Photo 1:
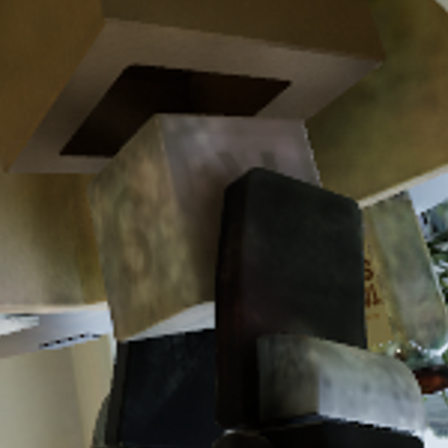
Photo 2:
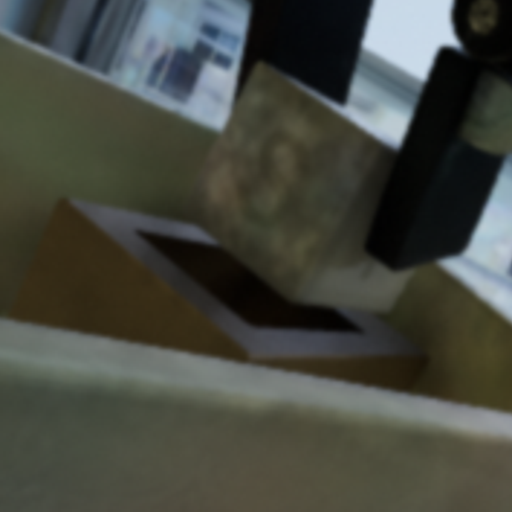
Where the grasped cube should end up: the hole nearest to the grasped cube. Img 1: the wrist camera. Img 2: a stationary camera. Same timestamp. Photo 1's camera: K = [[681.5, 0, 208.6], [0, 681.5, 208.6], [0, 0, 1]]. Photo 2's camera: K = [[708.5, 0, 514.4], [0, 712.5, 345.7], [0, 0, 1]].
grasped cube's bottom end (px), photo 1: (190, 151)
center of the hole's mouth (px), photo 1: (172, 119)
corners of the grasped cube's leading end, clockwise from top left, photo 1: (153, 110), (304, 116), (217, 181), (83, 184)
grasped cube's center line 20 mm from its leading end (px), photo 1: (215, 257)
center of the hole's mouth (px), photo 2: (257, 285)
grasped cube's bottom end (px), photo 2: (290, 268)
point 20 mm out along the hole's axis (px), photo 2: (305, 189)
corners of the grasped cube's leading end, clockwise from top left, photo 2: (177, 212), (290, 240), (389, 316), (290, 305)
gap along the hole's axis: 5 mm
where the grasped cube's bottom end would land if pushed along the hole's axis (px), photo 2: (278, 292)
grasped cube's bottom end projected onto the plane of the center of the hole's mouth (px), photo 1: (184, 125)
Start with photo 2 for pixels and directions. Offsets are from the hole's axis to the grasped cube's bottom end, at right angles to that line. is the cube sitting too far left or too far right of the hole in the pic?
too far right
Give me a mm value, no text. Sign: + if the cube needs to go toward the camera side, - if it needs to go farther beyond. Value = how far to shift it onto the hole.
2
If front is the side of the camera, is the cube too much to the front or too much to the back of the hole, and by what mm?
Too much to the back, 2 mm.
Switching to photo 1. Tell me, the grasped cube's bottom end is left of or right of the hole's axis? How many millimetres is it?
right, 2 mm
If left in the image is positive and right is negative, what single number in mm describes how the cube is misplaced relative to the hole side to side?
-2 mm
